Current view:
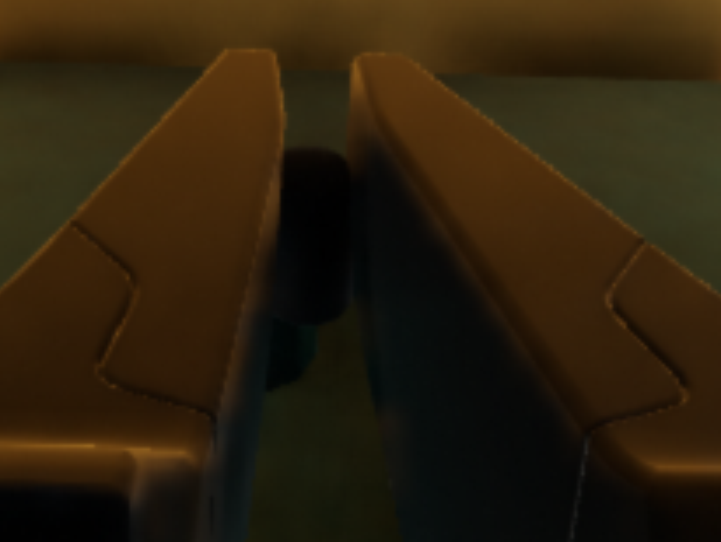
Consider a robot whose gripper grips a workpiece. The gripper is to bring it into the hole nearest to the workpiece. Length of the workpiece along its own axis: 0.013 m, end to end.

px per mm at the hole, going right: 11.4
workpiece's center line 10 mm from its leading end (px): [309, 196]
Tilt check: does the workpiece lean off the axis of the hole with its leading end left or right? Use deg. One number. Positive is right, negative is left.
-1
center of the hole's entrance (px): [245, 336]
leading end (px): [306, 298]
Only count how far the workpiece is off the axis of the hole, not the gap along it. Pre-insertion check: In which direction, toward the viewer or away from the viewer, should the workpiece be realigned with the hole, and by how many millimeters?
Away from the viewer, 2.4 mm
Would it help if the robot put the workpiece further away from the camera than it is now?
Yes
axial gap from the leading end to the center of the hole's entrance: 7.0 mm
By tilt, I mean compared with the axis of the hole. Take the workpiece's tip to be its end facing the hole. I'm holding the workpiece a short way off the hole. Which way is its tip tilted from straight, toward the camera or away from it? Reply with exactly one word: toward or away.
toward
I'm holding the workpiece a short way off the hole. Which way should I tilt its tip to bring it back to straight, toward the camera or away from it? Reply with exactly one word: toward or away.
away
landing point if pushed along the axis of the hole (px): [304, 359]
